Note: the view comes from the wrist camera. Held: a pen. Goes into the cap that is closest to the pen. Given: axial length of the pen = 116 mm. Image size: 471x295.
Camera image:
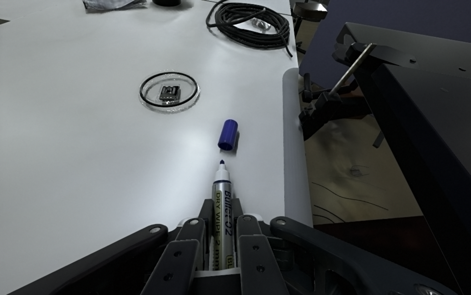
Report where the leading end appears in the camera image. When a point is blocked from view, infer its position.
(222, 159)
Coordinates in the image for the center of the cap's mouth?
(225, 146)
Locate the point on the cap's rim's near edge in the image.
(226, 143)
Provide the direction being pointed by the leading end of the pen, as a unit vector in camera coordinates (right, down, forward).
[-0.06, -0.85, 0.53]
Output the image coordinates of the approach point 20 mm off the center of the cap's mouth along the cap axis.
(221, 162)
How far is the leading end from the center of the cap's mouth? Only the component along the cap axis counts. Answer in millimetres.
18.2 mm
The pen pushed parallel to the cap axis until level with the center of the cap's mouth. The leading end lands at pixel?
(225, 144)
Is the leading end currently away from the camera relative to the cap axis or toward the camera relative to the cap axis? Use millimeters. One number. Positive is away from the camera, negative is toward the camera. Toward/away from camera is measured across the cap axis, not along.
-3.8
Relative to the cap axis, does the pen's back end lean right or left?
right
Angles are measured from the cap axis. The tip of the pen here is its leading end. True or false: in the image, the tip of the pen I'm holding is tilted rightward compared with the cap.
False
